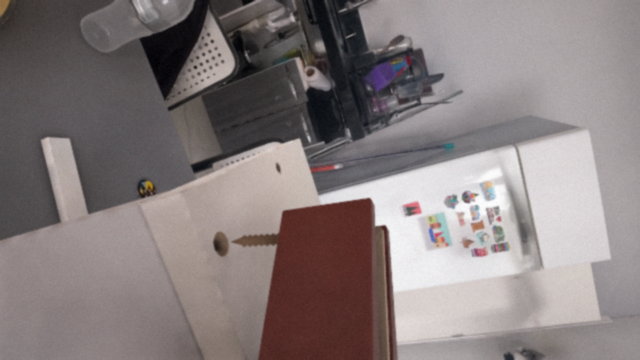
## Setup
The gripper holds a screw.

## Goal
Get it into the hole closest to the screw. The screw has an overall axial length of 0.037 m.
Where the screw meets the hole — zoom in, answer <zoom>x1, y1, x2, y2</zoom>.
<zoom>190, 180, 300, 290</zoom>
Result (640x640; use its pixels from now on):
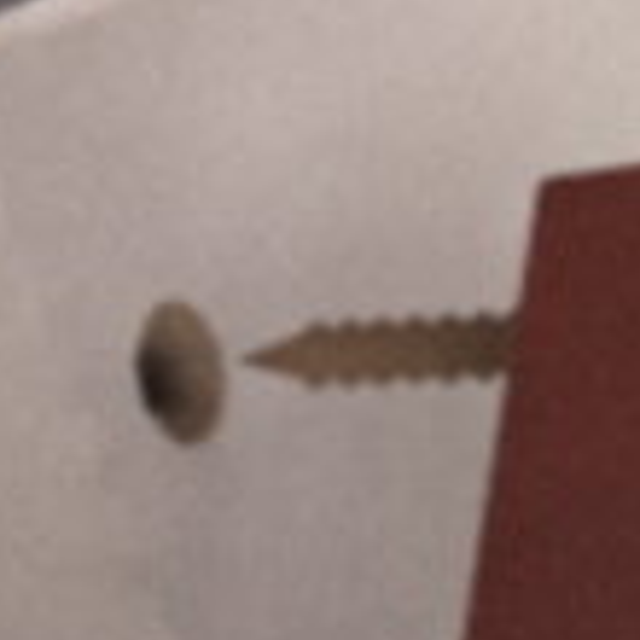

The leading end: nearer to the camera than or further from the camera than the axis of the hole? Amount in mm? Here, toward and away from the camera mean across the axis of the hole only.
nearer, 4 mm

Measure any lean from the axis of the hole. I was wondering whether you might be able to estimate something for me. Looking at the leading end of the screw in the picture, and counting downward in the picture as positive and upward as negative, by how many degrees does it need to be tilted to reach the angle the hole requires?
+8.2°

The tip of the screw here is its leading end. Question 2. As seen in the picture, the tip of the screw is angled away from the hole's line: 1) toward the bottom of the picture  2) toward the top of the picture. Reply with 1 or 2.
2
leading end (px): (234, 360)
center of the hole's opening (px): (182, 372)
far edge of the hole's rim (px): (217, 364)
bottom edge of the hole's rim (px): (194, 435)
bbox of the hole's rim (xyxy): [143, 311, 218, 435]
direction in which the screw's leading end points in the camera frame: [-0.94, 0.10, 0.32]
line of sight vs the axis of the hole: 55.4°
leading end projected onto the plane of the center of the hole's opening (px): (137, 382)
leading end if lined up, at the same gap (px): (277, 351)
